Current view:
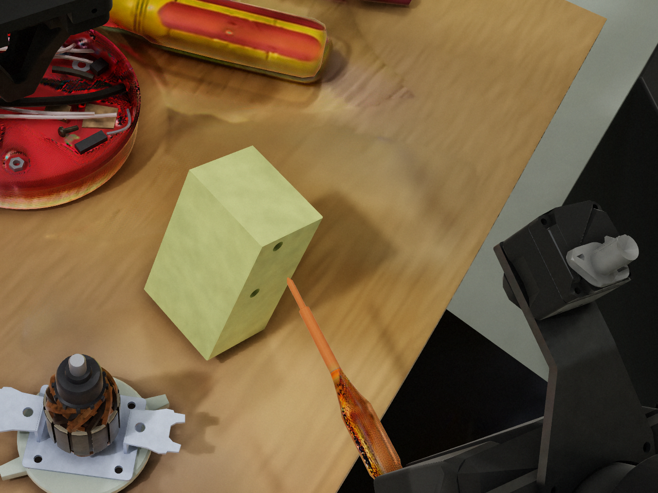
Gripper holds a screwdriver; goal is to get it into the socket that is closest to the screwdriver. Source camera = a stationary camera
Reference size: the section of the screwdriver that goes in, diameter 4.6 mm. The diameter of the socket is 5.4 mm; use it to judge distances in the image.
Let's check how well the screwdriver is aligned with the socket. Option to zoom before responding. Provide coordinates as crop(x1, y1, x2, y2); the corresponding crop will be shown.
crop(240, 230, 360, 350)
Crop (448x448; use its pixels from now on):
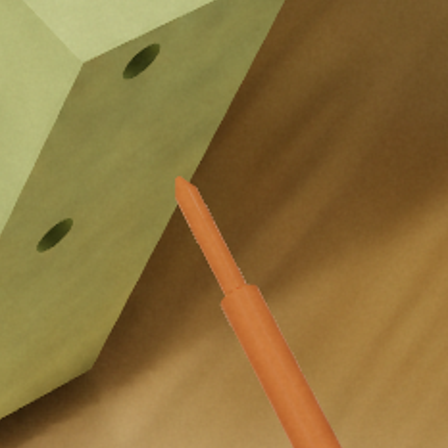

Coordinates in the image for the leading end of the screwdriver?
[178, 177]

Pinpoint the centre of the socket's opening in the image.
[141, 61]

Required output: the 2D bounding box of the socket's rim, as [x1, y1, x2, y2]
[122, 43, 160, 79]

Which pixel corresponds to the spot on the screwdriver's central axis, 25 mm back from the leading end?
[279, 376]

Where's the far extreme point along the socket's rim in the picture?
[147, 67]

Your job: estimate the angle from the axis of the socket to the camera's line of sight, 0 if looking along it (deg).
70°

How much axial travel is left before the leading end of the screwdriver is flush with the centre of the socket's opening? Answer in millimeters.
11.4 mm

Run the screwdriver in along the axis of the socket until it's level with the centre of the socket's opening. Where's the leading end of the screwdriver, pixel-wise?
[109, 105]

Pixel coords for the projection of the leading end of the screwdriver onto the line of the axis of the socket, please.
[210, 133]

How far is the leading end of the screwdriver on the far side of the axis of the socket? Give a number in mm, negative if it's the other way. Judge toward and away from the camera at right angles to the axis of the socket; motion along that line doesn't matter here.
+3.3

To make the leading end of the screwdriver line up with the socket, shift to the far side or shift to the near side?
near side

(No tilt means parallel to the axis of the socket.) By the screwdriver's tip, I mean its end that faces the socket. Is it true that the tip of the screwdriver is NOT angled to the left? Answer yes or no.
yes
